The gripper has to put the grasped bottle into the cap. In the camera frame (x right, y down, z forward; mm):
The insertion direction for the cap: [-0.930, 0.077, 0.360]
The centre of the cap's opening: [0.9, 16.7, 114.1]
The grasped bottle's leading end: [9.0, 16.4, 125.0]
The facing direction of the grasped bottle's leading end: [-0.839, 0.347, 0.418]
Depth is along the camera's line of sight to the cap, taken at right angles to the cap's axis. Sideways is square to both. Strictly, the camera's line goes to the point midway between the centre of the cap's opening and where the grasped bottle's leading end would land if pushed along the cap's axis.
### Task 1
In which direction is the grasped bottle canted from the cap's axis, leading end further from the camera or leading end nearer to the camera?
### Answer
further
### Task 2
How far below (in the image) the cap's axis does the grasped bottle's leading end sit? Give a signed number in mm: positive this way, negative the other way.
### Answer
-1.5
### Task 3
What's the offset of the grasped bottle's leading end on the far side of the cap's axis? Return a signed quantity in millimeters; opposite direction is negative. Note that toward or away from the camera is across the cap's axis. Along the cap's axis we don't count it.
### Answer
13.0
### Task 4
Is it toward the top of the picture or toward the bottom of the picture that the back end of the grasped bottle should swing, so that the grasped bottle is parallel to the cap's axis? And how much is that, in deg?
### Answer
15° down
